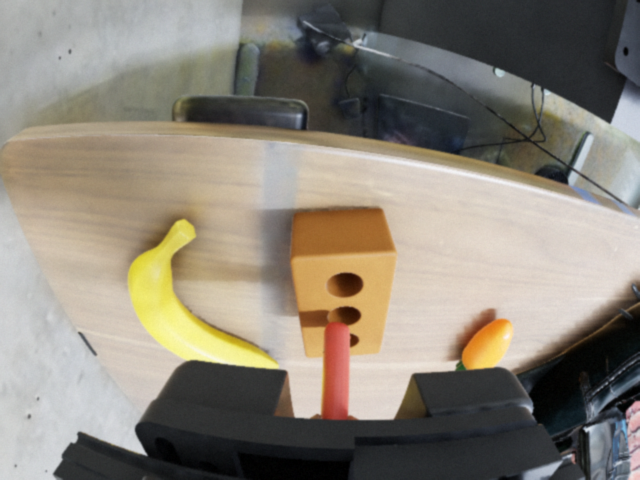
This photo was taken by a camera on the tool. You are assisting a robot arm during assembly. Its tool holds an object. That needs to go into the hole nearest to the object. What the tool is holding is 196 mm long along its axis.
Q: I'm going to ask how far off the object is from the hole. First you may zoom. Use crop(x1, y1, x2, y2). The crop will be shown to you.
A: crop(250, 280, 420, 450)
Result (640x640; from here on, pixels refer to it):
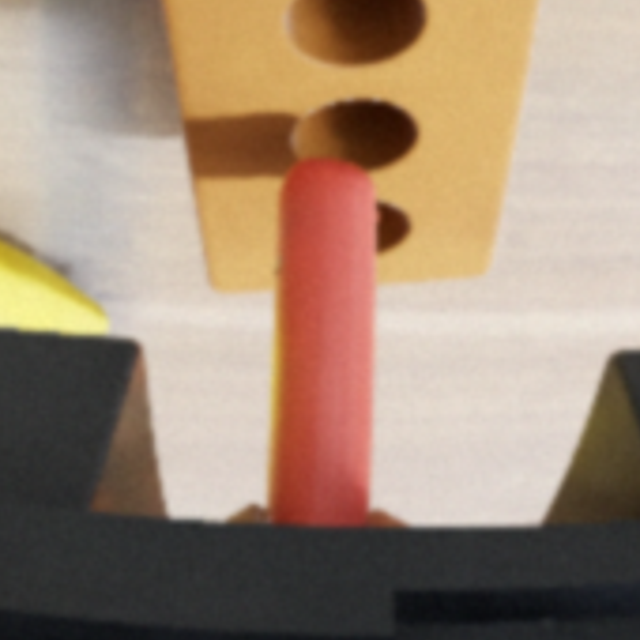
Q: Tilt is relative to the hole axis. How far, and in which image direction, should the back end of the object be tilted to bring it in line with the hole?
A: 9° to the right
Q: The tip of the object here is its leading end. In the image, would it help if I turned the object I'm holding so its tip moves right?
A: No
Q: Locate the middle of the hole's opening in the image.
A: (354, 138)
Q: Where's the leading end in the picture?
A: (327, 170)
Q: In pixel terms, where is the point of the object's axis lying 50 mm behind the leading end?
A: (290, 470)
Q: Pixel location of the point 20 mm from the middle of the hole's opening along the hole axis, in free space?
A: (364, 244)
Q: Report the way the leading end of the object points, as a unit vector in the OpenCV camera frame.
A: [0.13, -0.64, 0.76]
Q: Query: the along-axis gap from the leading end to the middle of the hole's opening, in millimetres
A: 5.9 mm
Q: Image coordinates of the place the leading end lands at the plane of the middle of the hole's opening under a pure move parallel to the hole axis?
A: (325, 140)
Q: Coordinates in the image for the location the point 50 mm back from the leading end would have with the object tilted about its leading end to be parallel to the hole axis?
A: (350, 470)
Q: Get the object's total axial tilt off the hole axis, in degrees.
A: 9°
